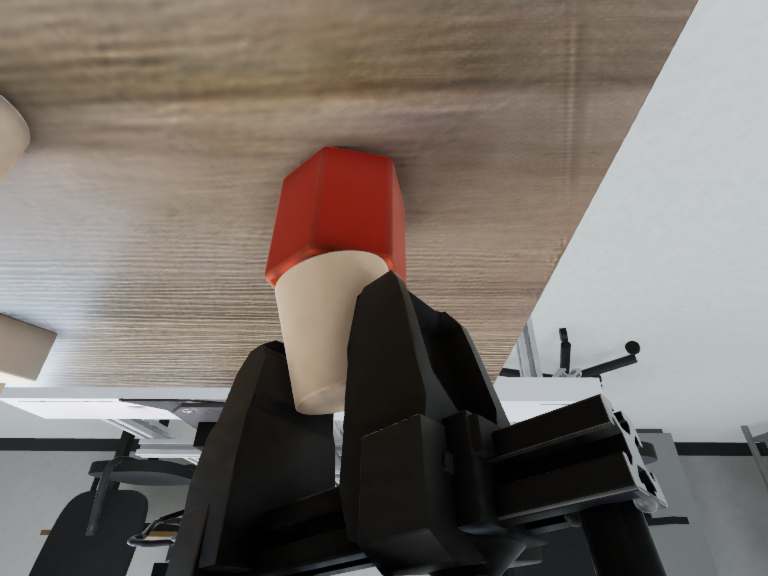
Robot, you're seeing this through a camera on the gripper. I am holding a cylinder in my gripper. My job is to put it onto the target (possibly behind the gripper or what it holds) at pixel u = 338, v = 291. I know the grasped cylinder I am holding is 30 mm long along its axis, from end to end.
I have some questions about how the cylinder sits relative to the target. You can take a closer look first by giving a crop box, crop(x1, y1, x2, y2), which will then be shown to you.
crop(180, 110, 460, 390)
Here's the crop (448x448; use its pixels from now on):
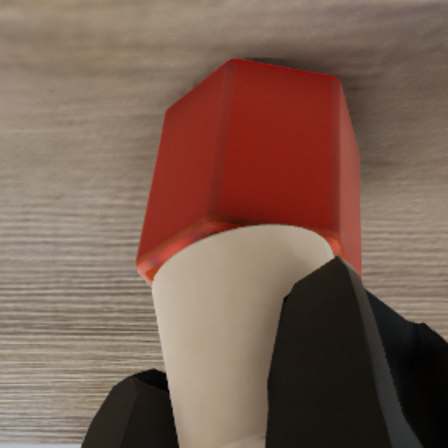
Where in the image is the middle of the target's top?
[253, 289]
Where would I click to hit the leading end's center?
[243, 273]
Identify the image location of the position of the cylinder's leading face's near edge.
[249, 224]
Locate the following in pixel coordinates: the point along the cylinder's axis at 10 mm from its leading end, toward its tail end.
[257, 330]
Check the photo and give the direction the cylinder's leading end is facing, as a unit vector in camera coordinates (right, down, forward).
[-0.26, -0.87, 0.42]
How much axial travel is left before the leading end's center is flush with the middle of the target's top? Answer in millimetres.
6.6 mm
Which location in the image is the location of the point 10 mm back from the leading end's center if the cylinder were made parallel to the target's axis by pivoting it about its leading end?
[238, 328]
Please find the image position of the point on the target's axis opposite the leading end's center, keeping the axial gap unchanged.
[251, 321]
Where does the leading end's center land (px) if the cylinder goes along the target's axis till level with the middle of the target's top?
[247, 239]
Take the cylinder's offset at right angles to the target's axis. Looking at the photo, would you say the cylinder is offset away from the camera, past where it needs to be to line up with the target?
No
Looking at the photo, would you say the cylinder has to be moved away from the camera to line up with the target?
Yes
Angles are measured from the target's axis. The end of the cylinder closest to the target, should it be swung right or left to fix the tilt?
It should be swung right.
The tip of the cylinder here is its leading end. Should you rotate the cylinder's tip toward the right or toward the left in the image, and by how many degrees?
Toward the right, 16°
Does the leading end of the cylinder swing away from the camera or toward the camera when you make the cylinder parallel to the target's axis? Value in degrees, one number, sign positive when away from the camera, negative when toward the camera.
4
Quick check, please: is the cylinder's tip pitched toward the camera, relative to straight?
Yes
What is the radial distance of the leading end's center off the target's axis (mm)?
15.5
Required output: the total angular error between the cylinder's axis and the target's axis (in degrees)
17
